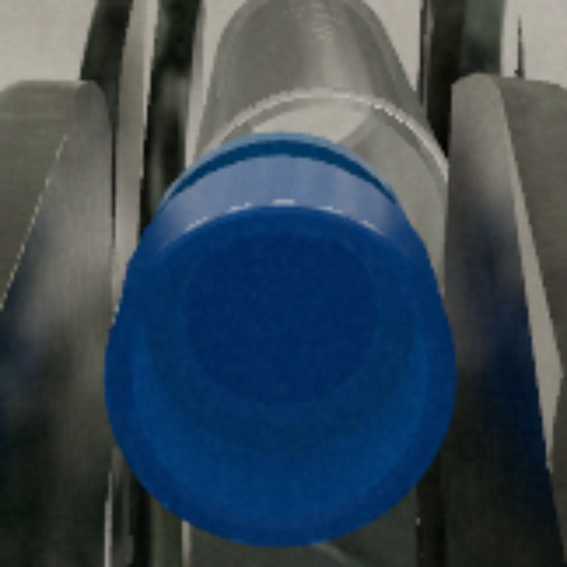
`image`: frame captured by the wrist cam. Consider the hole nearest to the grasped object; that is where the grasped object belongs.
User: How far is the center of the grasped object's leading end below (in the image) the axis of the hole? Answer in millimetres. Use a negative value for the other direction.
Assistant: 0
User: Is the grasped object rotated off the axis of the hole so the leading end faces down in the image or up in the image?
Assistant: up
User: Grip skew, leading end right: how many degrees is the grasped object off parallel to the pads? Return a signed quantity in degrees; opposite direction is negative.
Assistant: -1
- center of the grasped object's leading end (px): x=280, y=252
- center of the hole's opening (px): x=322, y=229
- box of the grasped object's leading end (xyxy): [146, 122, 412, 381]
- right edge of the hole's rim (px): x=456, y=228
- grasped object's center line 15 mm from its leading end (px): x=280, y=364
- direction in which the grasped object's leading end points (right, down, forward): [-0.05, -0.13, 0.99]
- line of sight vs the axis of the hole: 8 degrees
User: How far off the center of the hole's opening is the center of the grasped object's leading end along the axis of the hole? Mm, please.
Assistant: Hard to tell from nearly end-on: probably 0 to 9 mm. A side view would settle it.
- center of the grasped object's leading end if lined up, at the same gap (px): x=323, y=244
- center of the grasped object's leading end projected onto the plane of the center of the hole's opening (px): x=279, y=236
